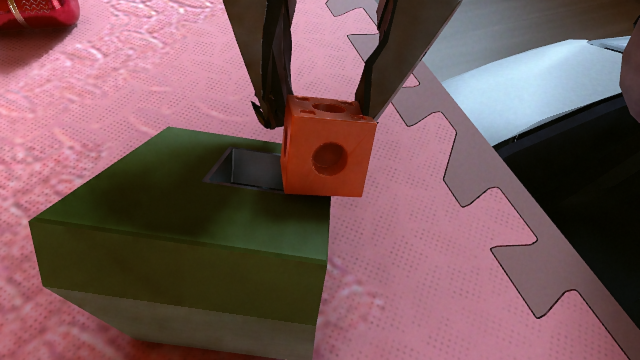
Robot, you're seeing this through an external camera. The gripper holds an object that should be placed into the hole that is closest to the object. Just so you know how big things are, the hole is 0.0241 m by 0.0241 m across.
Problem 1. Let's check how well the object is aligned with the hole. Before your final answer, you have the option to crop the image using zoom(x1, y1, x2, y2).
zoom(190, 0, 550, 360)
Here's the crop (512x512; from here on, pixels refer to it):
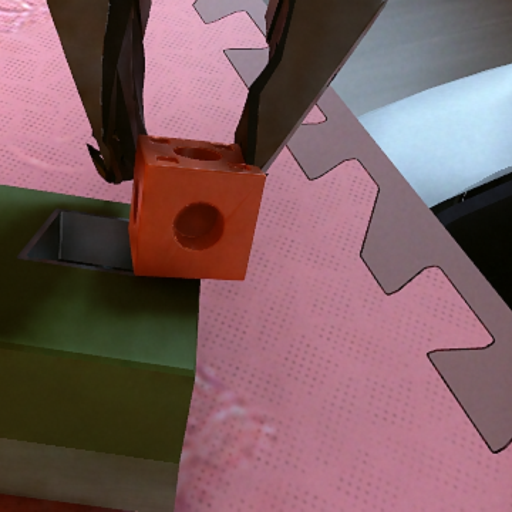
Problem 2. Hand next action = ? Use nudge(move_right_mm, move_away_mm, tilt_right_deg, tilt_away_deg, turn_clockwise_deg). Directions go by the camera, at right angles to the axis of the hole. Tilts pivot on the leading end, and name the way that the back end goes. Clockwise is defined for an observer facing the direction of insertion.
nudge(-15.5, 7.1, 0, 0, 11)
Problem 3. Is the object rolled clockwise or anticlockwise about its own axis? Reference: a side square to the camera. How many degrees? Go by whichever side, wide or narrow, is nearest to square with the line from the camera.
Anticlockwise, 12°
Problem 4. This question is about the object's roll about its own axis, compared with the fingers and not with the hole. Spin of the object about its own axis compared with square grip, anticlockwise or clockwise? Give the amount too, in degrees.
Anticlockwise, 11°
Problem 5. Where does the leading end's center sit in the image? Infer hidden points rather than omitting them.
[182, 254]
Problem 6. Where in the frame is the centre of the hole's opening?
[104, 240]
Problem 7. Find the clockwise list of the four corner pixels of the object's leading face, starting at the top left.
[128, 230], [222, 236], [245, 282], [133, 276]
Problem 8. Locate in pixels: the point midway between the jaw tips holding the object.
[179, 211]
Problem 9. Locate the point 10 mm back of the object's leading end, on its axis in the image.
[189, 205]
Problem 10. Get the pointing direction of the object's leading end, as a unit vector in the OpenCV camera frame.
[-0.13, 0.89, 0.43]
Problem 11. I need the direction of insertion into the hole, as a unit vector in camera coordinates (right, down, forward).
[-0.14, 0.90, 0.42]
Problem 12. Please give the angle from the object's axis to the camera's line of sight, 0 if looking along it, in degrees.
65°
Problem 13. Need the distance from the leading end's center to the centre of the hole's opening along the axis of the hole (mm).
2 mm
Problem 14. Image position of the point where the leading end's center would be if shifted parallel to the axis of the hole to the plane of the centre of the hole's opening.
[181, 264]
